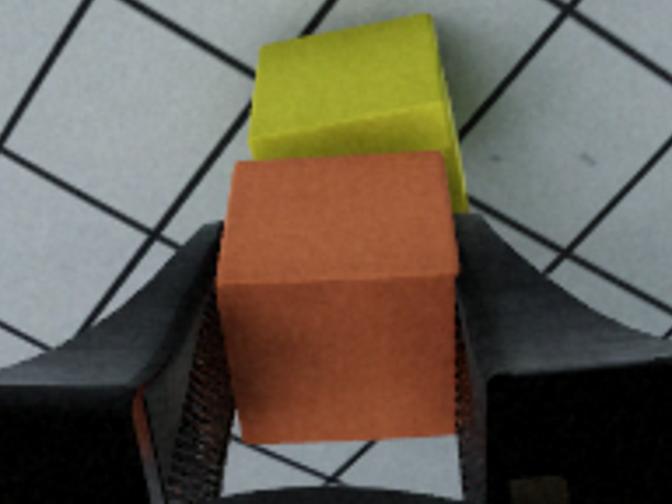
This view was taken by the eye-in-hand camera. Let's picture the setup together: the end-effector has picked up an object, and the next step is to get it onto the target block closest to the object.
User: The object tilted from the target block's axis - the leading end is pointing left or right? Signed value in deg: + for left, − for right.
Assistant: 0

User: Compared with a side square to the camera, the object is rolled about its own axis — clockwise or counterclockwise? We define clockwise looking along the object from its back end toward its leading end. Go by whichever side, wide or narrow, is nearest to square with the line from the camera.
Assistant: counterclockwise

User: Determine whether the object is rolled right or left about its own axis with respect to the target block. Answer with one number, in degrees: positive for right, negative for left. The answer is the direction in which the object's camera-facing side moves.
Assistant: 9

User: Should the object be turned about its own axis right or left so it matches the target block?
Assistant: left

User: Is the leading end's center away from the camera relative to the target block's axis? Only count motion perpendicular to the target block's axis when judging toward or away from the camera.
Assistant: yes

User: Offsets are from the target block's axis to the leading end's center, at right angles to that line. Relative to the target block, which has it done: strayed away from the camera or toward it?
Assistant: away

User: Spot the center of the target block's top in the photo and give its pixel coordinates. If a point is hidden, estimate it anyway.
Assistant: (366, 203)

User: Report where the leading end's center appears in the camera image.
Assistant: (344, 235)

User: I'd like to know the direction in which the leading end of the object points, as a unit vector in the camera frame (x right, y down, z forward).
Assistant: [-0.01, -0.39, 0.92]

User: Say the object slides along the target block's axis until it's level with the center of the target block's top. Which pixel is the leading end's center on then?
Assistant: (344, 219)

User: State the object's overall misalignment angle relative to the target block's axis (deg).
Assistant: 2 degrees
